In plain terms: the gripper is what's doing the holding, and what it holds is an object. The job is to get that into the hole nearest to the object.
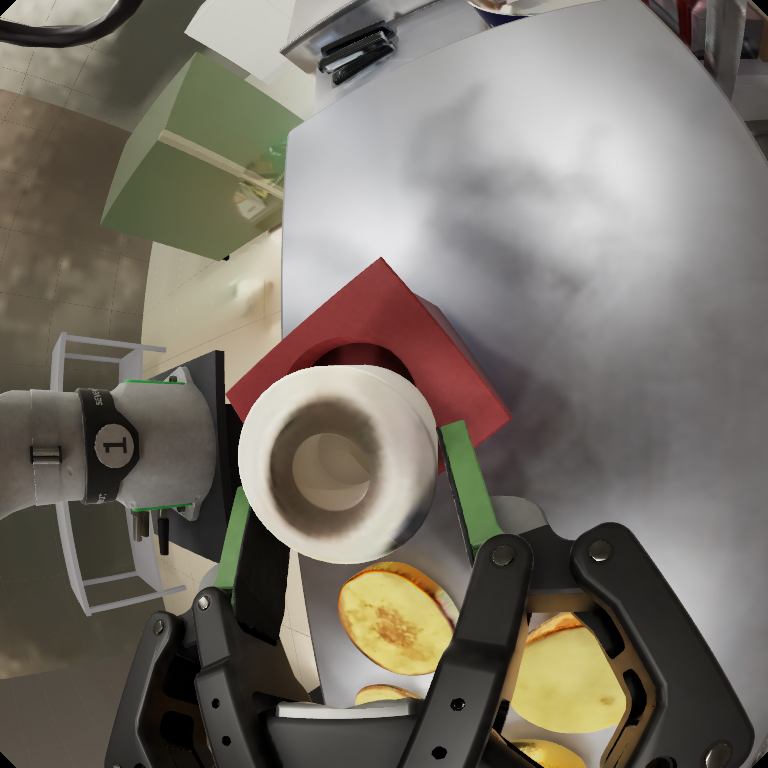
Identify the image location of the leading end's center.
(363, 438)

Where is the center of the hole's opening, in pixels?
(345, 411)

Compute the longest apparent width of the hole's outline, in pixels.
148 px

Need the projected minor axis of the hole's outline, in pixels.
141 px

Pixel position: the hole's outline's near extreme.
(416, 386)

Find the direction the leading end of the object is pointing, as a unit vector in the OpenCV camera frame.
[0.14, -0.06, 0.99]

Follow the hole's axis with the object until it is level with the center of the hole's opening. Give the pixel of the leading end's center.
(365, 437)

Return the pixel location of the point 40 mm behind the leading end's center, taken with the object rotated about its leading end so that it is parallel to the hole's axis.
(329, 456)

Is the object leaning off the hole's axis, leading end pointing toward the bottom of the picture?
no

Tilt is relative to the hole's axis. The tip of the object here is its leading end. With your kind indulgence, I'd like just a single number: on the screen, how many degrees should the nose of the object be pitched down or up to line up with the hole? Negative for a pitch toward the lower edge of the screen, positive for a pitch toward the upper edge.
-4.9°

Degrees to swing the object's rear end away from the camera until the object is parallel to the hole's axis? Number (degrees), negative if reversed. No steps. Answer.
1.2

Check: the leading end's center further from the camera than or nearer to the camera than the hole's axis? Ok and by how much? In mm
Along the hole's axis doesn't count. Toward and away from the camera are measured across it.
nearer, 5 mm

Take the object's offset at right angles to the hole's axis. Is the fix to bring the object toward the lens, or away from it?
Away from the lens, 5 mm.
